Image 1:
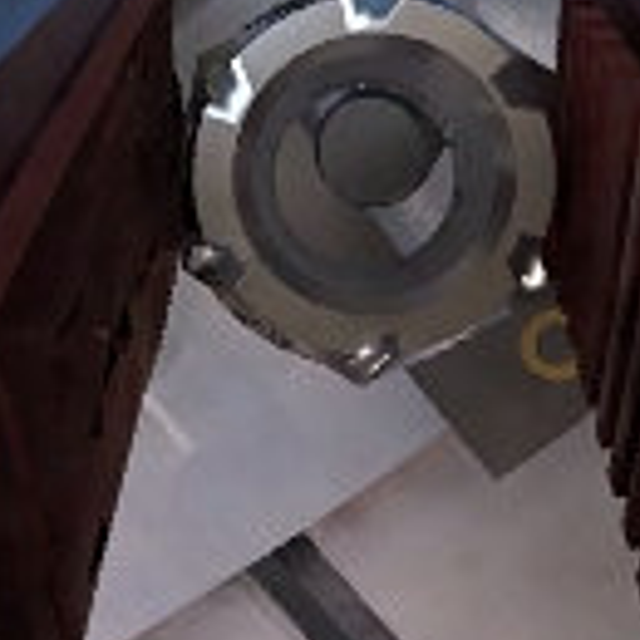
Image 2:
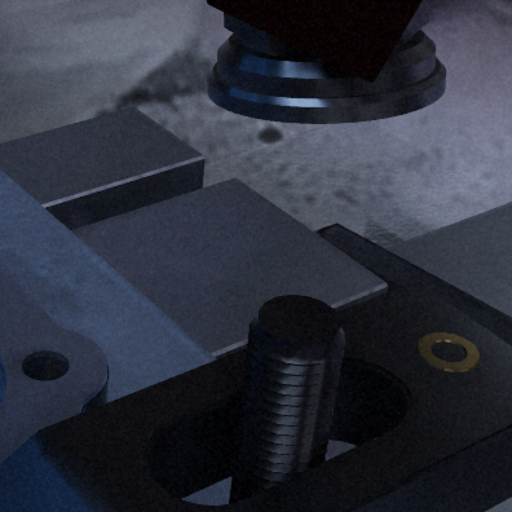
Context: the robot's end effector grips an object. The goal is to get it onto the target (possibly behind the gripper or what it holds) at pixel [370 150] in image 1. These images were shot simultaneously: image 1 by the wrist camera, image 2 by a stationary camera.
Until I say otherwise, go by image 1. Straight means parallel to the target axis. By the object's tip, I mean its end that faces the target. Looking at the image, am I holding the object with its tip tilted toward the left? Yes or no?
Yes

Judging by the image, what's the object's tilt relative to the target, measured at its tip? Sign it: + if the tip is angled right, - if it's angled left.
-9°

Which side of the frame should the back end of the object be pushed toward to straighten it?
Left

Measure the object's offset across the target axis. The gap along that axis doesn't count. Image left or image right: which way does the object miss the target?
Image right

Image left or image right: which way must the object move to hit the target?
Image left

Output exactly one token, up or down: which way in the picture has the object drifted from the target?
up

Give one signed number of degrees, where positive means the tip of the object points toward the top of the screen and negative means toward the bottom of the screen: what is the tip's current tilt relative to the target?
-6
